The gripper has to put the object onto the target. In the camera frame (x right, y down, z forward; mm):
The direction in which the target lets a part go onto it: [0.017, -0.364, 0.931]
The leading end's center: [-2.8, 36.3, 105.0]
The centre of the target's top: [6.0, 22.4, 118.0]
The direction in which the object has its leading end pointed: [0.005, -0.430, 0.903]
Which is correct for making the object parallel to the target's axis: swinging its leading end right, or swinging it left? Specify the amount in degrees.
Right, 0.7 degrees
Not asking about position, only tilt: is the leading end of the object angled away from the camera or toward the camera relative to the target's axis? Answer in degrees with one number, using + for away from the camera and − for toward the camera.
-4.2
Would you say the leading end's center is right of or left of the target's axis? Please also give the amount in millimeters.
Left, 8.5 mm
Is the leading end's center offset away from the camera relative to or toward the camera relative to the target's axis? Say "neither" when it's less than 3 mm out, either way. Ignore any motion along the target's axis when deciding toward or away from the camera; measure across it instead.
Away
